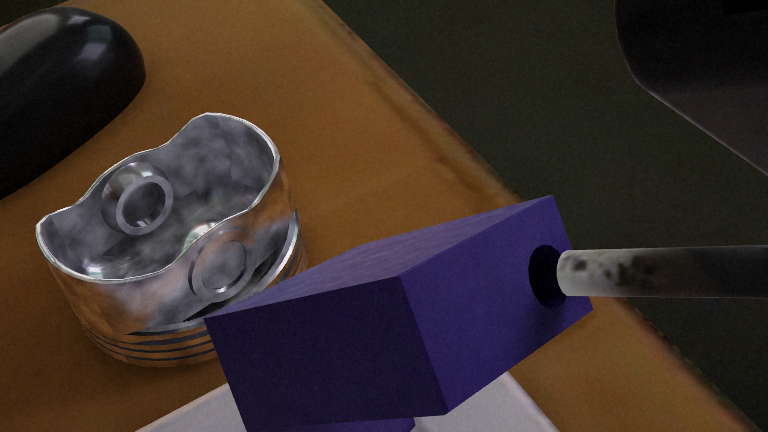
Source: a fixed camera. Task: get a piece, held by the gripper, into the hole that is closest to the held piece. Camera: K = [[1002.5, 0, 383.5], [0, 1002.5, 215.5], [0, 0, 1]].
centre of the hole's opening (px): [549, 276]
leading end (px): [568, 273]
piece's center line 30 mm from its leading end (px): [713, 271]
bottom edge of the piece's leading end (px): [570, 296]
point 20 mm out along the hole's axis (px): [636, 260]
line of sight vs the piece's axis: 56°
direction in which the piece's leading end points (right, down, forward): [-0.71, 0.05, 0.70]
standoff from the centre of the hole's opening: 3 mm
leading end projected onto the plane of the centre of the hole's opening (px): [556, 275]
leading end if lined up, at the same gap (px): [561, 274]

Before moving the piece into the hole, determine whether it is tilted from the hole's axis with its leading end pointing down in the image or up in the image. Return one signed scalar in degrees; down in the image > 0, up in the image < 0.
-8

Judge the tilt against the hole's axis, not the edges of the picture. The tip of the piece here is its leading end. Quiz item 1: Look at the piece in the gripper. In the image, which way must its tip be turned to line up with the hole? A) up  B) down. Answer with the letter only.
B

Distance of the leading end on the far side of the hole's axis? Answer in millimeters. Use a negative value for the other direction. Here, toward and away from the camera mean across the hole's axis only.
2

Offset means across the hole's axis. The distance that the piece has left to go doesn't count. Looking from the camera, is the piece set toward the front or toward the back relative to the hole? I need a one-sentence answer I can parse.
It is set toward the back.
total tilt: 9°
